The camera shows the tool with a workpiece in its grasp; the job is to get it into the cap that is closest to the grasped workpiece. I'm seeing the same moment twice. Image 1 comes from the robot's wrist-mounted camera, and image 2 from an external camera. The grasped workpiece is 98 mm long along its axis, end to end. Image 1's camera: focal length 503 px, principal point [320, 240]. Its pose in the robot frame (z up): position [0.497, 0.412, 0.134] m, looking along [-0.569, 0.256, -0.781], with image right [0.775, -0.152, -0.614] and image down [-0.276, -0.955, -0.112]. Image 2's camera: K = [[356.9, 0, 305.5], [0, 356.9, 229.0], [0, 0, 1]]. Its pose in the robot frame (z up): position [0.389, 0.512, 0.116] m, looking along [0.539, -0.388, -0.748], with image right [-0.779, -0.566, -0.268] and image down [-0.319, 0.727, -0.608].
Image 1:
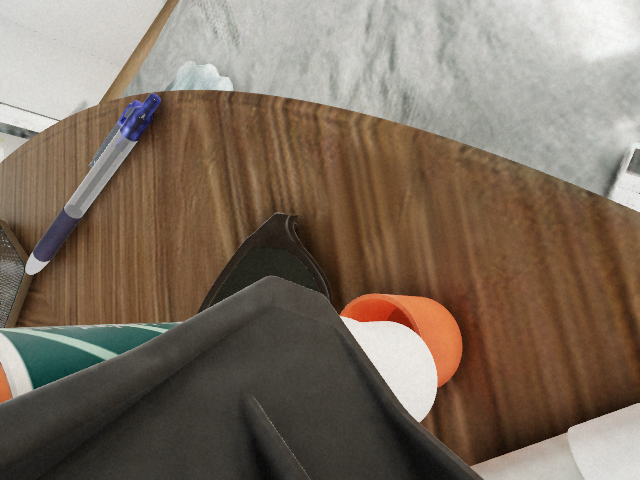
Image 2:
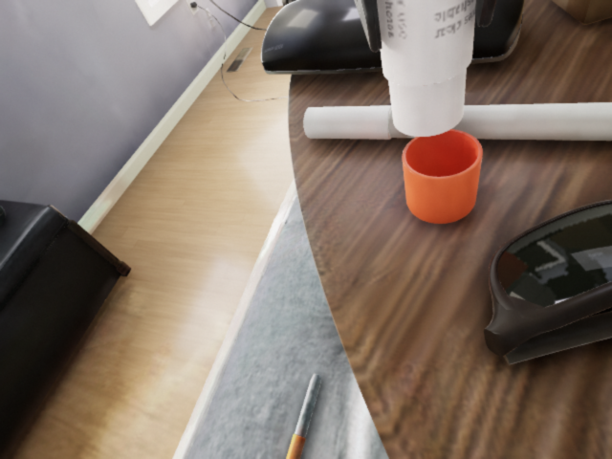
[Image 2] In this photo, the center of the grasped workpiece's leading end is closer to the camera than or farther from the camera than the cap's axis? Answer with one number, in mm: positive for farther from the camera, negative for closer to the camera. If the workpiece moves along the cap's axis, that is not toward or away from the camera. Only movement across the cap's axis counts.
9.3
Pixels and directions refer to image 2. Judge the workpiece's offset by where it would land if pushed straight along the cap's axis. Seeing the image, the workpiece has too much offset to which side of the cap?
The left
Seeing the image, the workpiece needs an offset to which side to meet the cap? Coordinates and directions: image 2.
The right
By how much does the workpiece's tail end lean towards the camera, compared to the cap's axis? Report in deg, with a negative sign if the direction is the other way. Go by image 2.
-1
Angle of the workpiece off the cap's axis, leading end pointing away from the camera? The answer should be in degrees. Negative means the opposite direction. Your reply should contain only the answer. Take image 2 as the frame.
-1
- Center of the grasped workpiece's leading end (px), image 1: [387, 374]
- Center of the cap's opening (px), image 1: [374, 347]
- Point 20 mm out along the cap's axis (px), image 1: [325, 352]
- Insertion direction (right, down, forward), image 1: [0.61, 0.11, 0.78]
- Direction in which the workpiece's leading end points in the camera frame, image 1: [0.60, 0.10, 0.80]
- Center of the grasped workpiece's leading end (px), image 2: [427, 115]
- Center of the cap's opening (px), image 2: [440, 152]
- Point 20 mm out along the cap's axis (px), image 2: [441, 103]
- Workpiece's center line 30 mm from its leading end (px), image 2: [424, 27]
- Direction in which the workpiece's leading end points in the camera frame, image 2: [0.27, 0.63, 0.73]
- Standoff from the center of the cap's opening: 9.2 mm
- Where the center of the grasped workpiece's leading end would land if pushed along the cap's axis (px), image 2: [427, 136]
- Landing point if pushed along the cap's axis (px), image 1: [407, 371]
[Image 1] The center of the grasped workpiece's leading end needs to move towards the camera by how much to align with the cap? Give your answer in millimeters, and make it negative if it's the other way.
-8.1
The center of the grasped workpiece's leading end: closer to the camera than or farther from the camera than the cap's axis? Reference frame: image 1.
Closer
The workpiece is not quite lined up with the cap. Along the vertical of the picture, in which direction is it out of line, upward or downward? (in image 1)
Downward
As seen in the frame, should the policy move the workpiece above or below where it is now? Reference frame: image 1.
Above
